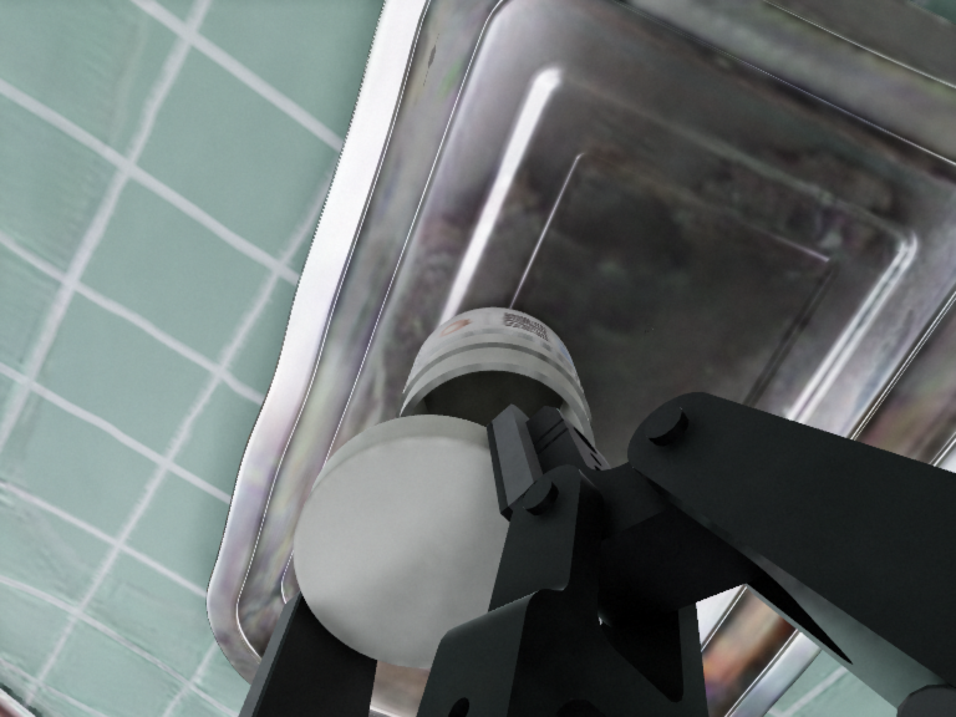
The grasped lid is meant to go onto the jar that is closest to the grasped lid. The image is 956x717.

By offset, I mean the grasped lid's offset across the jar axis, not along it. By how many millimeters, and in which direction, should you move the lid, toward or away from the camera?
13.8 mm toward the camera
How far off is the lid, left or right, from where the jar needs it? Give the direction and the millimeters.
12.4 mm left
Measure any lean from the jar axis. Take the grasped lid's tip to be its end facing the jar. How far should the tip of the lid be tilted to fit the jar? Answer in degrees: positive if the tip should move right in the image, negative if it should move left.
+4°
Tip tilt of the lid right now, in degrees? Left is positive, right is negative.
+4°
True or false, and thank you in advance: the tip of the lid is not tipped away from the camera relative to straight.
False
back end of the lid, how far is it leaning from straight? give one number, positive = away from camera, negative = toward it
-4°
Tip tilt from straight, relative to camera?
4° away from the camera.
